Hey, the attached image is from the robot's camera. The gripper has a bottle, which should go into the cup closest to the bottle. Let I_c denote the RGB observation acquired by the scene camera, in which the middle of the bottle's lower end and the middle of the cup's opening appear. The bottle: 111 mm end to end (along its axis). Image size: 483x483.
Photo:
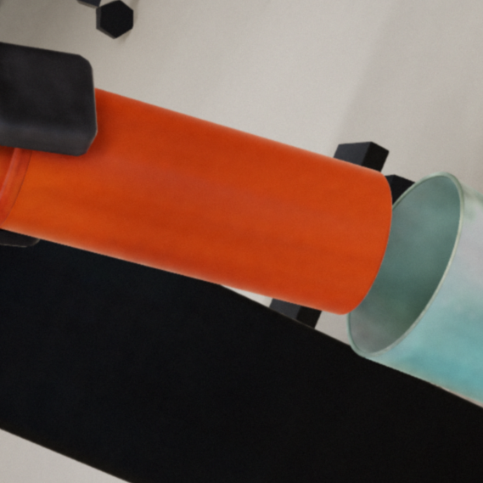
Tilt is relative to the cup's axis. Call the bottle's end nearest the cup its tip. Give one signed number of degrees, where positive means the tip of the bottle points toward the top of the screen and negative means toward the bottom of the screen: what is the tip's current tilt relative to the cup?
10
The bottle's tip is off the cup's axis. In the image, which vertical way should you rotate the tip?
Down
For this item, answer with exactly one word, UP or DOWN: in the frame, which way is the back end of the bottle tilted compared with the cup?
DOWN
